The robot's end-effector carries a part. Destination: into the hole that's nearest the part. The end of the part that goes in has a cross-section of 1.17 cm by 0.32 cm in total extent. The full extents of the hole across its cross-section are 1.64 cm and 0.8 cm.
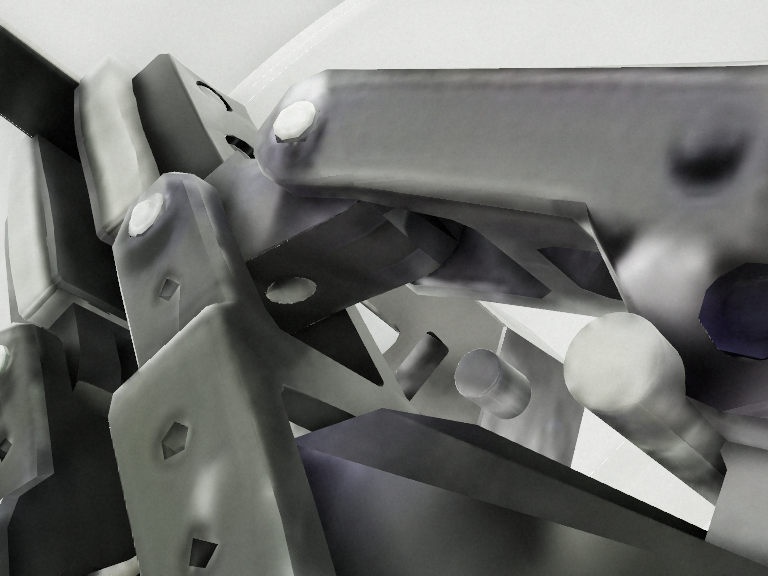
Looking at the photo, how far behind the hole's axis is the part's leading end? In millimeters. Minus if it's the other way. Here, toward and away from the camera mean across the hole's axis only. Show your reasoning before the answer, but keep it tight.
Leading end at (380, 349), hole at (414, 371)
Gap along the axis ≈ 6.6 mm
Pushed straight in, it lands at (401, 360)
Its miss has a component of 16.1 px away from the viewer
Scale that way ≈ 3.59 px/mm
Offset = 16.1 / 3.59 = 4.5 mm
Answer: 4.5
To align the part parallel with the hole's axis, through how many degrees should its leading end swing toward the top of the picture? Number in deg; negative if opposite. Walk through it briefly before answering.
Leading end at (380, 349)
50 mm back along its center line: (184, 203)
If it were straight, that would be at (170, 238)
The difference has a component of 37.9 px toward the top of the picture
At about 6.42 px/mm, that's 37.9 / 6.42 = 5.9 mm
Its tail end leans asin(5.9 / 50) = 7° that way, so its leading end points toward the bottom of the picture
Answer: 7
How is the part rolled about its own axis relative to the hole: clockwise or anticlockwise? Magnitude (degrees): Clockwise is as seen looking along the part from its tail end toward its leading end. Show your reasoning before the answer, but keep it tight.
Across its leading end, its midline runs from (359, 367) to (401, 330)
Matched to the hole, that would run from (361, 370) to (399, 327)
So it's rolled about 9° clockwise
Answer: 9° clockwise
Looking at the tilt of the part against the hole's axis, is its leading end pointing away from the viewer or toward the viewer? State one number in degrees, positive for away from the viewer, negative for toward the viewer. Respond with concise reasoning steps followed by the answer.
If it were straight, the part would be seen about 47° from end-on
It's seen about 50° from end-on
Its tail end leans 50 - 47 = 3° away from the viewer, so its leading end points toward the viewer
Answer: -3
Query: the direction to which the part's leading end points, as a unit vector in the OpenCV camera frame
[0.61, 0.50, 0.61]
